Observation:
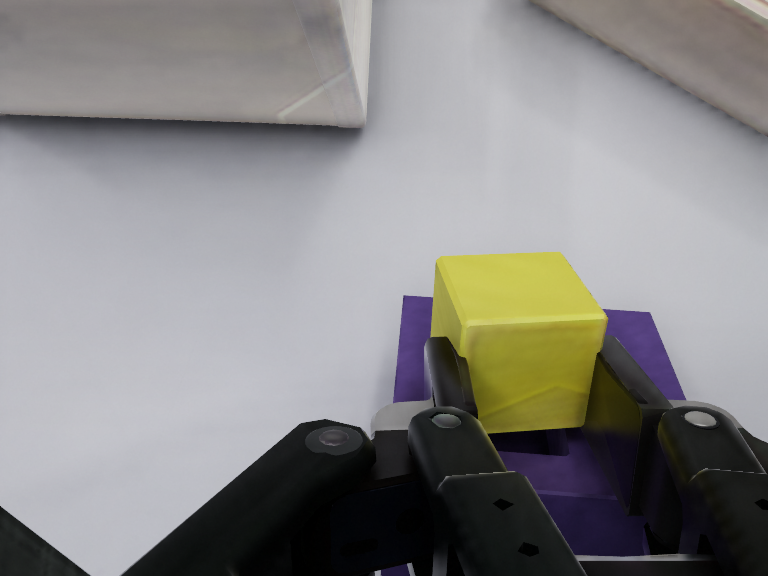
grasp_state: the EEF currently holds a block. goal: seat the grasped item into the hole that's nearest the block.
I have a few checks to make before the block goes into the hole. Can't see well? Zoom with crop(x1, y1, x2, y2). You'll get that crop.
crop(400, 280, 660, 540)
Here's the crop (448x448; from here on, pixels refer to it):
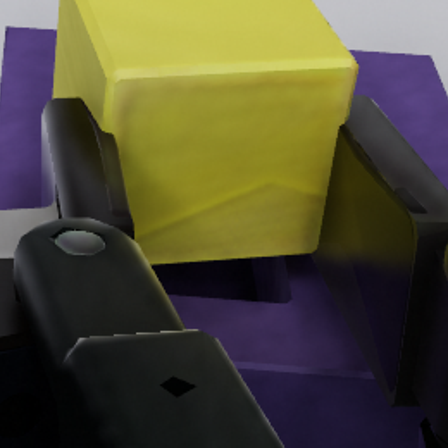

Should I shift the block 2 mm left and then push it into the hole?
Not yet. Twist the block 12° clockwise, as seen from its back end. Then make that move, and guide it straight in.

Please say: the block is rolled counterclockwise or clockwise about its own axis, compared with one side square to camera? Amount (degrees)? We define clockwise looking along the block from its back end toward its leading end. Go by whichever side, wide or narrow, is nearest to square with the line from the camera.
counterclockwise, 21°

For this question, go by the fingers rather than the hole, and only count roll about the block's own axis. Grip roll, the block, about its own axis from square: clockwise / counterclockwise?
counterclockwise

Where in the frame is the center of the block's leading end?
(177, 195)

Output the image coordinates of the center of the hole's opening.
(161, 219)

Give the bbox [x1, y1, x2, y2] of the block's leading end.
[48, 129, 320, 273]

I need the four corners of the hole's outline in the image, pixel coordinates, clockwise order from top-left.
(48, 145), (265, 161), (293, 304), (43, 285)

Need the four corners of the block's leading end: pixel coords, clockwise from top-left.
(48, 140), (251, 129), (320, 257), (89, 273)

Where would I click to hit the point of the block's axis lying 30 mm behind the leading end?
(205, 5)

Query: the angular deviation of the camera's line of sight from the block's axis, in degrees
52°

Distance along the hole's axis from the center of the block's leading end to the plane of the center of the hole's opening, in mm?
5 mm

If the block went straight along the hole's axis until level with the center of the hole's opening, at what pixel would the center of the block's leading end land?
(173, 221)

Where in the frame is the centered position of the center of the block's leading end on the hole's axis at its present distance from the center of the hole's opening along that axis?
(165, 193)
